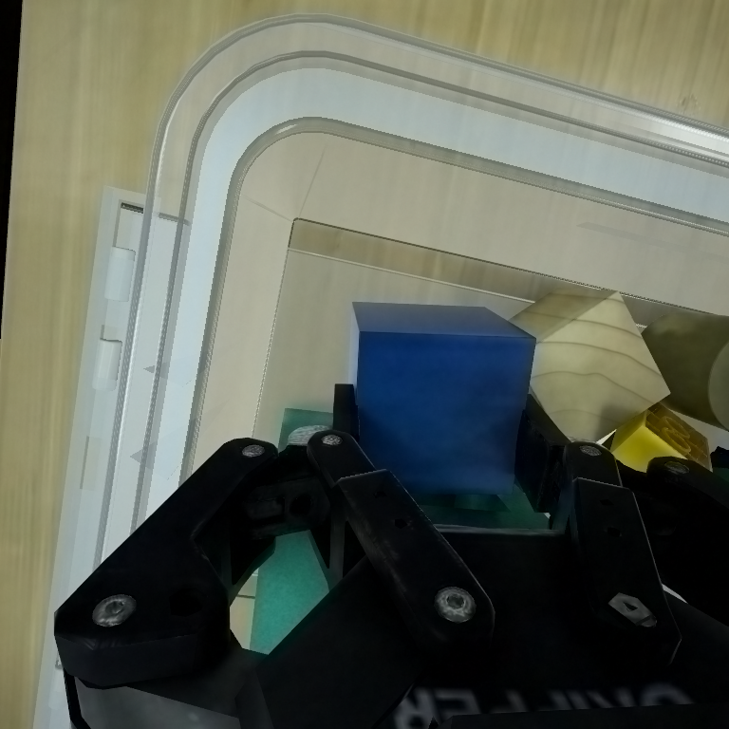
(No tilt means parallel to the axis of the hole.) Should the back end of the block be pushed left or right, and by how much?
Right, 4°
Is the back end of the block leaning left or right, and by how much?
Left, 4°
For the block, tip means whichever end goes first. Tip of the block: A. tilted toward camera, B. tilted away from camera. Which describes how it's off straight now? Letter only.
B
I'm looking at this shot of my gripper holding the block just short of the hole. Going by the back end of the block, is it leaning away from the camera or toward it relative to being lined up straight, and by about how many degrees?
Toward the camera, 8°
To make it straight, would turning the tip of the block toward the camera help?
Yes
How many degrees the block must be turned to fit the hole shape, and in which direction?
2° counterclockwise
